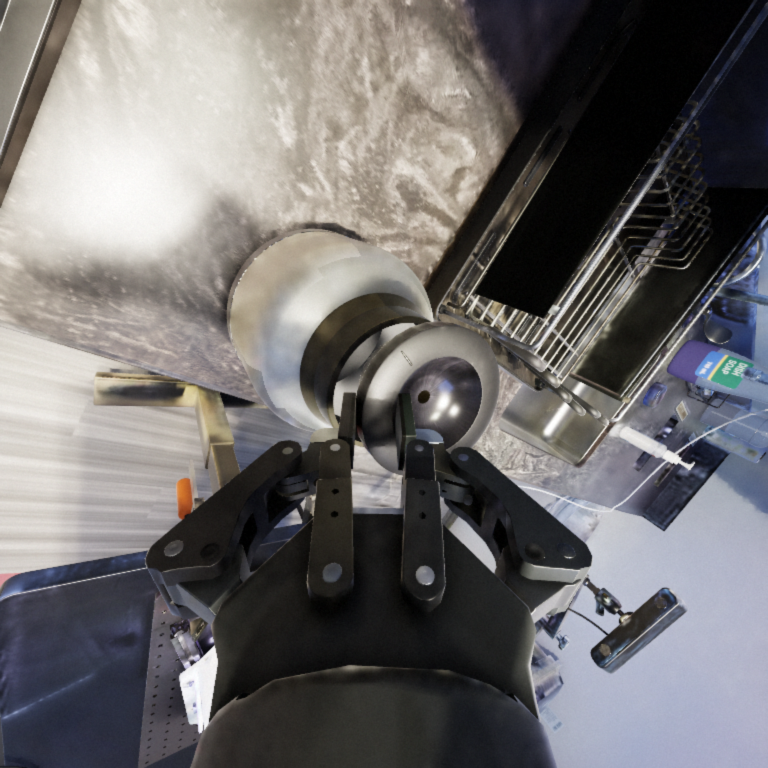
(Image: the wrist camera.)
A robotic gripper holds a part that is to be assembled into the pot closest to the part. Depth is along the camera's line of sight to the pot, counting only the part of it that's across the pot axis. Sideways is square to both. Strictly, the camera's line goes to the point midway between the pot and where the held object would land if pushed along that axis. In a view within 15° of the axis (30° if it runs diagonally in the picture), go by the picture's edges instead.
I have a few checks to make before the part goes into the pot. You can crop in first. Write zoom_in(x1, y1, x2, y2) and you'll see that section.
zoom_in(300, 190, 550, 440)
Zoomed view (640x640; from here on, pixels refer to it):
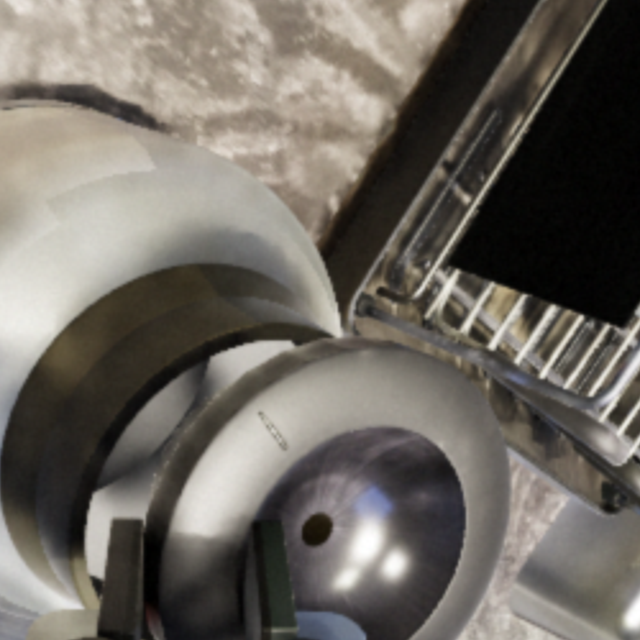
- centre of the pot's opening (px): (245, 506)
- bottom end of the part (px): (264, 493)
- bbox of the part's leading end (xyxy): [148, 369, 368, 606]
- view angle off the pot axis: 44 deg
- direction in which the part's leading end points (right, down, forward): [-0.44, -0.33, 0.84]
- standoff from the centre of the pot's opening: 8 mm
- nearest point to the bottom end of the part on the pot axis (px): (261, 519)
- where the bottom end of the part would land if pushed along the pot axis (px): (248, 480)
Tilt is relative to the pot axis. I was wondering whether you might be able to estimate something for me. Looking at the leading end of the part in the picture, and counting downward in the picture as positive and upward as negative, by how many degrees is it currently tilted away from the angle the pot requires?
+3°
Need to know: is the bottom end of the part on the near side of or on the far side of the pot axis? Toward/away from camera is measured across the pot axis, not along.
near side
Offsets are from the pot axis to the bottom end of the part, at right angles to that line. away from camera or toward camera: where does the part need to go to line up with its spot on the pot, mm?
away from camera, 5 mm
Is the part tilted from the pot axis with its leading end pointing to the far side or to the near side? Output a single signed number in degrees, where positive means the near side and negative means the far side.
-9
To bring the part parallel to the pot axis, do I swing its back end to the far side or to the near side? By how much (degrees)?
9 deg to the far side
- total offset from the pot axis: 8 mm
